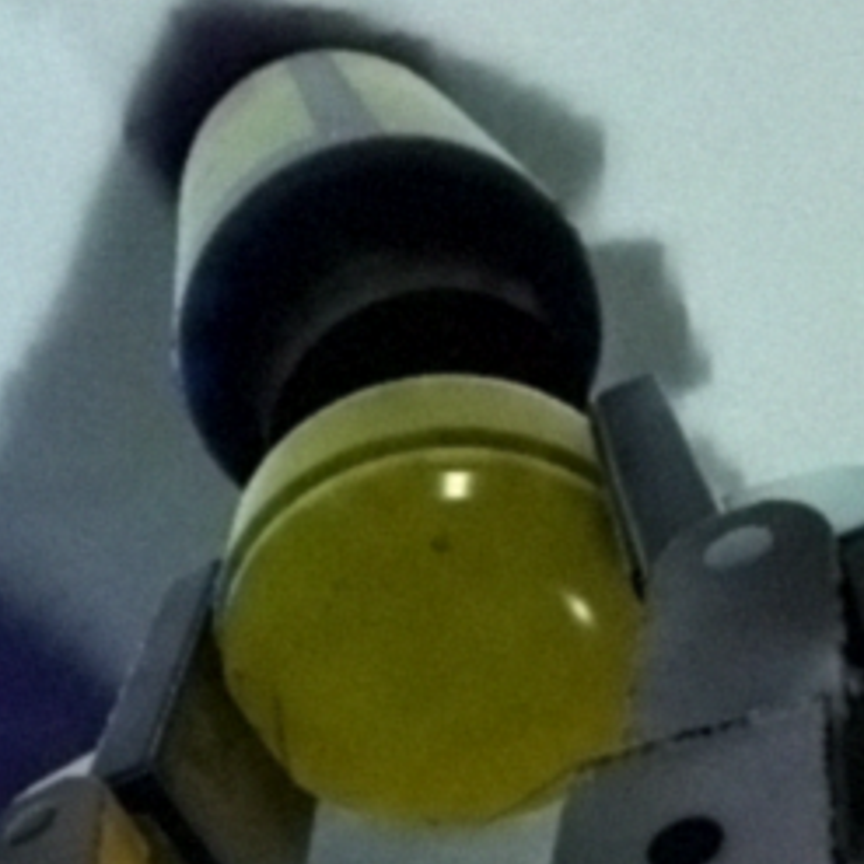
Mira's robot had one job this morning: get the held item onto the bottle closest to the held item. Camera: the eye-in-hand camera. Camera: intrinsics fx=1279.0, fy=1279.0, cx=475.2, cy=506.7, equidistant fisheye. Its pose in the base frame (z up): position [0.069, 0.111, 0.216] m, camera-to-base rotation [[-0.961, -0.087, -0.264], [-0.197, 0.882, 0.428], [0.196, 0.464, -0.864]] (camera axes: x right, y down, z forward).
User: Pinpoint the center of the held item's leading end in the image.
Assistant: (444, 570)

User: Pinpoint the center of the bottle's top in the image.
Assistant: (433, 446)

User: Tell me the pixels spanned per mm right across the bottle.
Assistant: 10.5

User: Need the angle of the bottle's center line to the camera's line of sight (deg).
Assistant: 27°

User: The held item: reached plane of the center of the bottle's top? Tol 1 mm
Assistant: no

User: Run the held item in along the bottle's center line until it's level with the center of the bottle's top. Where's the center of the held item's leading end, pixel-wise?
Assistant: (429, 528)

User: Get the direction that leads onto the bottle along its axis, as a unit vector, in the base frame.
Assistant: [0.00, 0.00, -1.00]

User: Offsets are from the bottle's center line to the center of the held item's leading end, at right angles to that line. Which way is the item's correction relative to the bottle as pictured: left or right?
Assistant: Right

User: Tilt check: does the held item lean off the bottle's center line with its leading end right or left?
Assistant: right

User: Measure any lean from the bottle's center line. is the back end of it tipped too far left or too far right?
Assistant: left

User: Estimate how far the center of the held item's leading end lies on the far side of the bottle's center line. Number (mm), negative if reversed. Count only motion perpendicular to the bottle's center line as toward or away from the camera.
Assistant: 8.4

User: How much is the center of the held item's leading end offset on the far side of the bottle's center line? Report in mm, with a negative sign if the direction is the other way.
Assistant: 8.4

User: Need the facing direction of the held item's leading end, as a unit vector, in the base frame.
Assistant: [-0.11, -0.07, -0.99]
